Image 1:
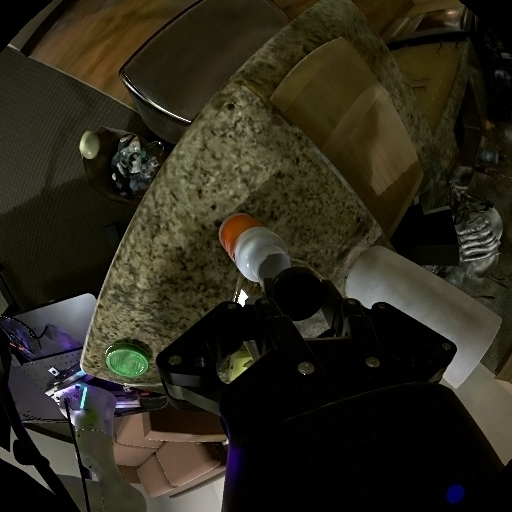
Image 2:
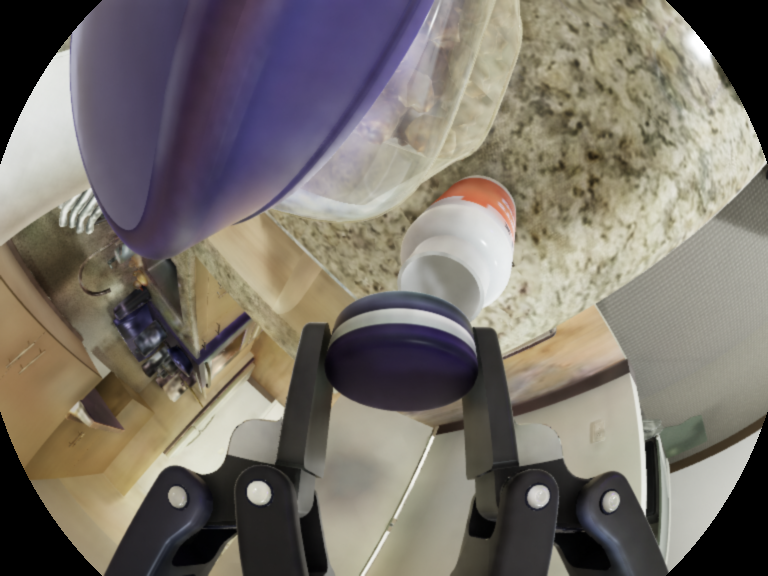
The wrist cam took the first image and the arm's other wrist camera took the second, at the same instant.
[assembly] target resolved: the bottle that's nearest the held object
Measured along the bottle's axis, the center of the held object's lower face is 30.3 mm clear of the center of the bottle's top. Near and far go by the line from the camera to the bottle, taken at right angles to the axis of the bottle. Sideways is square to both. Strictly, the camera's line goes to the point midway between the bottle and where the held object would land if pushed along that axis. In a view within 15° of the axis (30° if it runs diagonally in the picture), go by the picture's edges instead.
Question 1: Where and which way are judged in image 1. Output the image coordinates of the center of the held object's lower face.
(295, 290)
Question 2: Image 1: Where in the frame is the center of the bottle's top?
(275, 269)
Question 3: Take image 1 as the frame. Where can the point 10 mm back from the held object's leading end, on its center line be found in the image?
(297, 296)
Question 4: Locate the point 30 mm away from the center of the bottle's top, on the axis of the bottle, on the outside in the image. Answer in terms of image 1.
(292, 287)
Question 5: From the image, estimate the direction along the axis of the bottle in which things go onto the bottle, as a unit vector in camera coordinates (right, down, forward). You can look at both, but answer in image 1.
[-0.38, -0.40, 0.83]
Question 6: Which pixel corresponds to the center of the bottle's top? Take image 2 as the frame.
(439, 292)
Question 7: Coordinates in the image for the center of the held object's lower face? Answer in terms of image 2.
(403, 339)
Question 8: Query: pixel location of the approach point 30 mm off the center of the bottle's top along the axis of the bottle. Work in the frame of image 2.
(409, 348)
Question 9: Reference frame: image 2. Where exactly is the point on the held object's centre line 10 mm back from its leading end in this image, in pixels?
(401, 369)
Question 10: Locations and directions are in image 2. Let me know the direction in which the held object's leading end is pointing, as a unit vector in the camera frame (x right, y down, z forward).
[0.09, -0.68, 0.72]
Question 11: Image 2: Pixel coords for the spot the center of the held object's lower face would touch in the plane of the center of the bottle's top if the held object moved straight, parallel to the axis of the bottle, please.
(434, 284)
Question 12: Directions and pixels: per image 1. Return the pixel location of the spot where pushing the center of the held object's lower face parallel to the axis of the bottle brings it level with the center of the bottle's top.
(277, 272)
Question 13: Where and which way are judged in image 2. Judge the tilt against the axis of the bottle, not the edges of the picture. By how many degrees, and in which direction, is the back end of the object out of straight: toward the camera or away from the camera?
2°, away from the camera
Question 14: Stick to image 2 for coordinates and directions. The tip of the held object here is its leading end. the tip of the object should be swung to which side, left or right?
right
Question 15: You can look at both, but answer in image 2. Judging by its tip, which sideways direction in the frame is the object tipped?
Left
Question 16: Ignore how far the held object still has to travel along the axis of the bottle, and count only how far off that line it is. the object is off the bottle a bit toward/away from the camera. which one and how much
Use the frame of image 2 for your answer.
toward, 2 mm
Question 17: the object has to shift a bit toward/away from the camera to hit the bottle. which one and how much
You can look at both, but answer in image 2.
away, 2 mm
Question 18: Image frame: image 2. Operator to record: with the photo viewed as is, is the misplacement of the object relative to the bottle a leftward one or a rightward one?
Leftward
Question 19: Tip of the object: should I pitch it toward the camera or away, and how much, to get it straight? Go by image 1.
Toward, 19°
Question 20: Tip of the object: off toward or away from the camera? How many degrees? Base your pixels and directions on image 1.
Away, 19°
